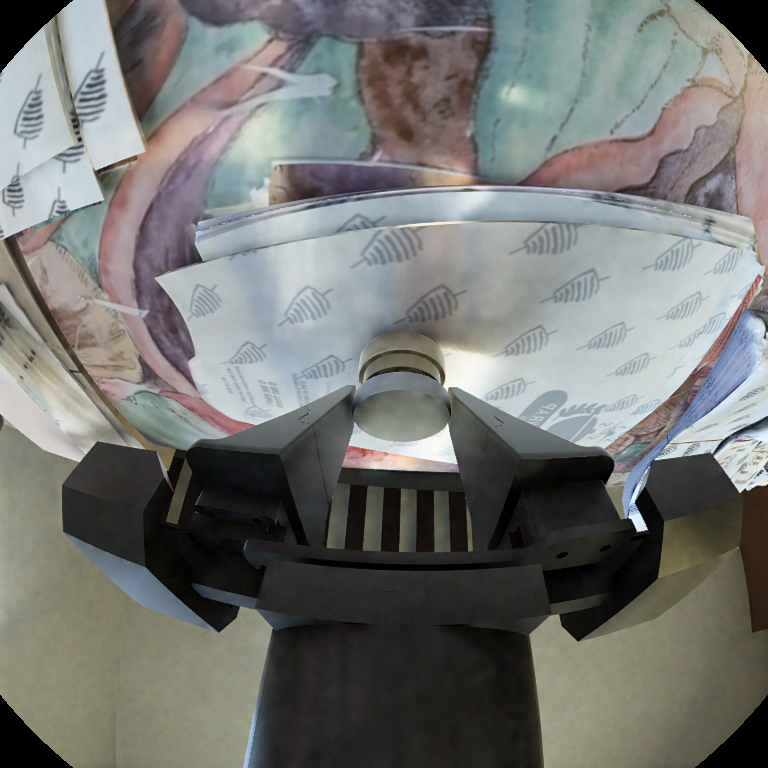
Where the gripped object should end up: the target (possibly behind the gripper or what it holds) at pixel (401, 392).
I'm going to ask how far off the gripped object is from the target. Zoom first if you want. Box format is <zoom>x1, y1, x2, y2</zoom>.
<zoom>340, 300, 480, 440</zoom>
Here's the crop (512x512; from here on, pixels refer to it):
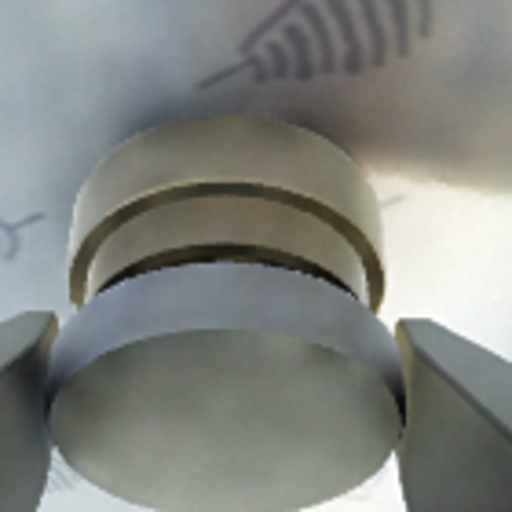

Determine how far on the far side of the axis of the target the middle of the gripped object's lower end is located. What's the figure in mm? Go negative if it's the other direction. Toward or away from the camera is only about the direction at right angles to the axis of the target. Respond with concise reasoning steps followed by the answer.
Leading end at (225, 374), target at (226, 338)
Gap along the axis ≈ 7.1 mm
Pushed straight on, it lands at (226, 323)
Its miss has a component of 15.1 px nearer to the camera
Scale that way ≈ 5.28 px/mm
Offset = 15.1 / 5.28 = 2.9 mm
=> -2.9

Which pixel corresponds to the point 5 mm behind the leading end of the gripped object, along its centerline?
(225, 411)

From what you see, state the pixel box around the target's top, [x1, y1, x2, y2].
[83, 242, 370, 419]

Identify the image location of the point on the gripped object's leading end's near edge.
(228, 259)

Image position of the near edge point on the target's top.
(227, 242)

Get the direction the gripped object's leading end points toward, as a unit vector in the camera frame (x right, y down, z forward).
[0.04, -0.78, 0.62]

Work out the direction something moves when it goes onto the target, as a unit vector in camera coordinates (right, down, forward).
[0.05, -0.78, 0.63]

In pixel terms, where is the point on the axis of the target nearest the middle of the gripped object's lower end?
(225, 388)
